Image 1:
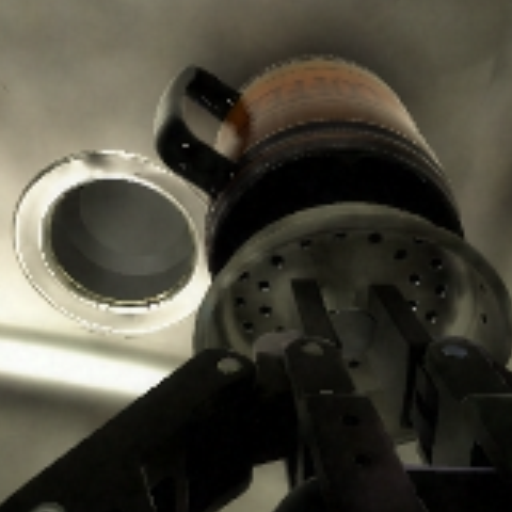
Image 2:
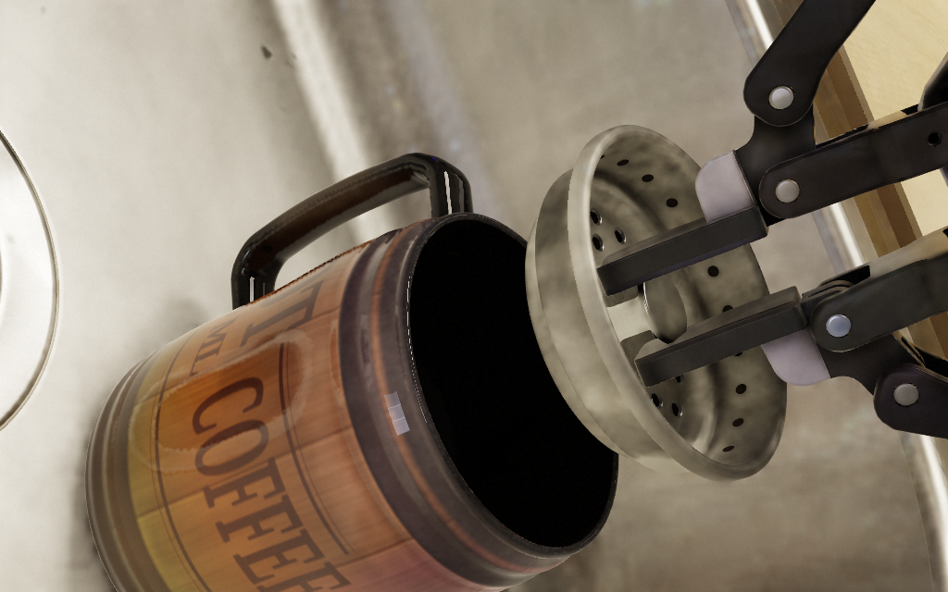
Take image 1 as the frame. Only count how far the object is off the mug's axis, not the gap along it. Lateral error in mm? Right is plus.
-1.0 mm
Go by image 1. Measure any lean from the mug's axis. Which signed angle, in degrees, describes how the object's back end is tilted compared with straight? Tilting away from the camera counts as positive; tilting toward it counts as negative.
+4°
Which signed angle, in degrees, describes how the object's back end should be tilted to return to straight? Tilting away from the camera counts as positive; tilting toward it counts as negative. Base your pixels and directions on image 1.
-4°
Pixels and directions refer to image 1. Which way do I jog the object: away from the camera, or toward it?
away
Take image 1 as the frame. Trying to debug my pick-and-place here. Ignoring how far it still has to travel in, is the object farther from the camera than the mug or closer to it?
Closer
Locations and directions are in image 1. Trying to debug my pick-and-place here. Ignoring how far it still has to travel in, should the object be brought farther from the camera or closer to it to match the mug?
Farther
